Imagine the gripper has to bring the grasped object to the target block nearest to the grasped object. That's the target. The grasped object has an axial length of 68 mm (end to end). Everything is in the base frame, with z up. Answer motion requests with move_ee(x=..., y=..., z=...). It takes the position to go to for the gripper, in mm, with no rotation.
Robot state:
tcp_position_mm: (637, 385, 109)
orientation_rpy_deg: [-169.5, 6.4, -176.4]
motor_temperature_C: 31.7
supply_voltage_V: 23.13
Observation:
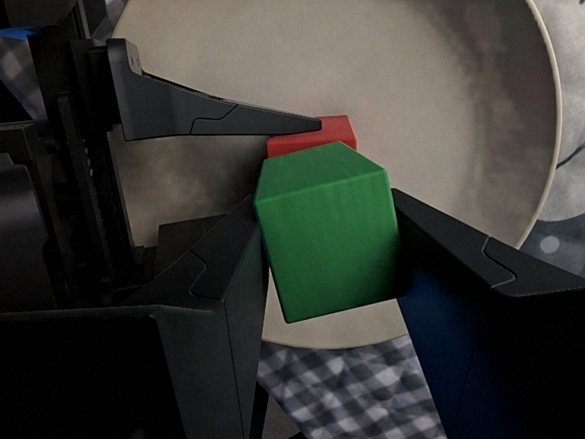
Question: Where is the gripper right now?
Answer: (637, 385, 109)
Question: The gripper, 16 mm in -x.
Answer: move_ee(x=621, y=385, z=109)
